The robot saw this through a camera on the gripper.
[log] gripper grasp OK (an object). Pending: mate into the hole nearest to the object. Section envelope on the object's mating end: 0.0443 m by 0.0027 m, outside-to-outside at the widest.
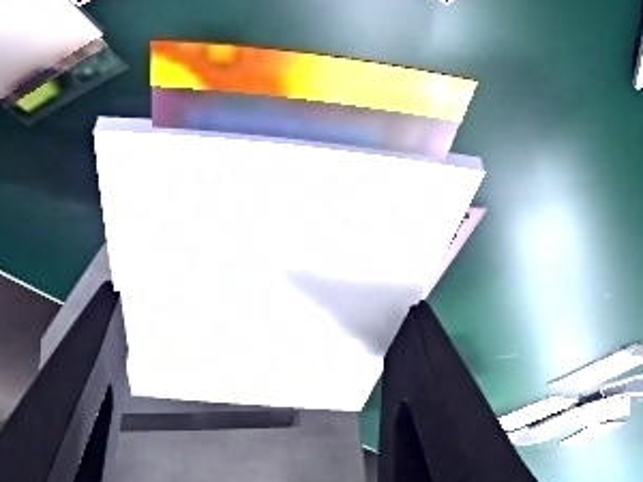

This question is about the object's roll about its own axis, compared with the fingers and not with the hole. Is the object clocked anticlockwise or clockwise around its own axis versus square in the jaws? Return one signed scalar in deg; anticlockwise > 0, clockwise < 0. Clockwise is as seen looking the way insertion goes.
1
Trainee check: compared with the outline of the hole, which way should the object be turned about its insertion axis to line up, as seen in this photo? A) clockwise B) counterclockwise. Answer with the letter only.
B
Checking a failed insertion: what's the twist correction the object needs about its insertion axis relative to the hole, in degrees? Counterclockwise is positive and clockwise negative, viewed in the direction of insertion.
6°
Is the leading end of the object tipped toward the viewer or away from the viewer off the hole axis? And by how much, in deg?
Toward, 7°
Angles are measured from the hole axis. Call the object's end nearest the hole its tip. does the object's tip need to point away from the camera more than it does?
yes
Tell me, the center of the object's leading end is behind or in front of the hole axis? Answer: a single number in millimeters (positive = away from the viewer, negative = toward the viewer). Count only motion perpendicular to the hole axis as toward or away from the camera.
-1
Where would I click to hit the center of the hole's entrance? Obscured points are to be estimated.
(197, 421)
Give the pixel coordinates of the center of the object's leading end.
(247, 398)
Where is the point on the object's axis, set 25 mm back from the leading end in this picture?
(261, 327)
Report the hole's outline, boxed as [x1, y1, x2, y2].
[95, 409, 300, 432]
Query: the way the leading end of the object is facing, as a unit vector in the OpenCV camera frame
[-0.14, 0.52, 0.84]
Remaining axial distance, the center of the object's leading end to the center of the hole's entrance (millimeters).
20 mm
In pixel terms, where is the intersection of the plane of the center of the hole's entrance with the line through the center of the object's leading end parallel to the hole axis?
(240, 429)
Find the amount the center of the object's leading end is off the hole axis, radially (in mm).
9 mm
